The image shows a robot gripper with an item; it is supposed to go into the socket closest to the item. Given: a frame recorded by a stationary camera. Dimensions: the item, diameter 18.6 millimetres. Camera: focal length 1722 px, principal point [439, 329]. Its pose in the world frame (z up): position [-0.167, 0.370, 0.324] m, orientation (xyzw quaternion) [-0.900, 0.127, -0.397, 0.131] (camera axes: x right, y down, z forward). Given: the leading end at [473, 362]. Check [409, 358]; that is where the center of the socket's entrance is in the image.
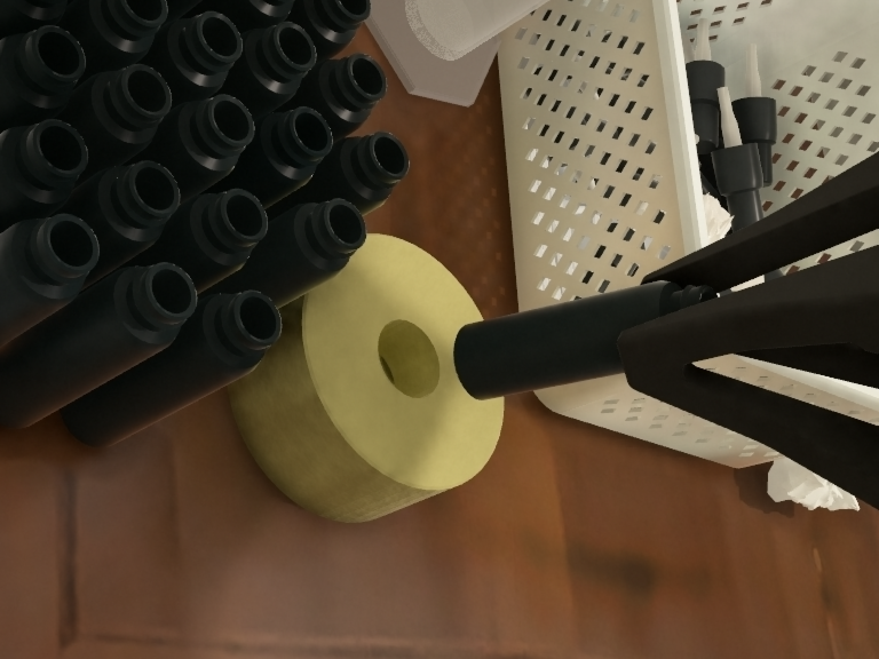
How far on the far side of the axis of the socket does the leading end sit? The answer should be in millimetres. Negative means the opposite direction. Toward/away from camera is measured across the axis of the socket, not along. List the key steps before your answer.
Leading end at [473, 362], socket at [409, 358]
Gap along the axis ≈ 25.9 mm
Pushed straight in, it lands at [401, 395]
Its miss has a component of 22.7 px nearer to the camera
Scale that way ≈ 2.68 px/mm
Offset = 22.7 / 2.68 = 8.5 mm
=> -8.5

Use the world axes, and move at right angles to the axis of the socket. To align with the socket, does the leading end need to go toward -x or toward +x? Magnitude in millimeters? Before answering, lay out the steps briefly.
Move toward the bottom of the picture ≈ -7.7 mm, along [0.16, -0.99, 0.00]
Move further from the camera ≈ 8.5 mm, along [0.99, 0.16, 0.00]
x: -7.7 × 0.16 + 8.5 × 0.99 = 7.2 mm
=> 7.2 mm +x

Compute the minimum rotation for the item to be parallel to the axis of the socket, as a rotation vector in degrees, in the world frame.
[-10, -8, 0]

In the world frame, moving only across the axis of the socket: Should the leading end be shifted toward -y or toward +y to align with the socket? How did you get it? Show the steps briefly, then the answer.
Move toward the bottom of the picture ≈ -7.7 mm, along [0.16, -0.99, 0.00]
Move further from the camera ≈ 8.5 mm, along [0.99, 0.16, 0.00]
y: -7.7 × -0.99 + 8.5 × 0.16 = 9.0 mm
=> +y

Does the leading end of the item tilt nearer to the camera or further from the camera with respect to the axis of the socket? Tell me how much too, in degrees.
6° nearer

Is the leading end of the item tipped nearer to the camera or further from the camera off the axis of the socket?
Nearer

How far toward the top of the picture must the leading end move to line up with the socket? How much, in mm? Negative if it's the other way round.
7.7

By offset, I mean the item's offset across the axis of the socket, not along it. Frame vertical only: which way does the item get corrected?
Toward the top

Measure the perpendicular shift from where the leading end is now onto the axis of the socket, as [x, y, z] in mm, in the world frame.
[7.2, 8.9, 0.0]

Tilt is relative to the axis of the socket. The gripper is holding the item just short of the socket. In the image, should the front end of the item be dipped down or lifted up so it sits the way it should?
down

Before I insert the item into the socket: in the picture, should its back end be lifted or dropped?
Lifted

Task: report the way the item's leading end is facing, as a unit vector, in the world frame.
[-0.13, 0.17, -0.98]
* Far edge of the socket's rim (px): [434, 347]
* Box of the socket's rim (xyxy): [377, 319, 439, 398]
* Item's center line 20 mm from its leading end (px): [543, 347]
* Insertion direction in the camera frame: [-0.68, 0.34, 0.65]
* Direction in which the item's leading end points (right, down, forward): [-0.81, 0.18, 0.56]
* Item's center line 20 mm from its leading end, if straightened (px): [533, 334]
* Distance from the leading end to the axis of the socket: 11.4 mm
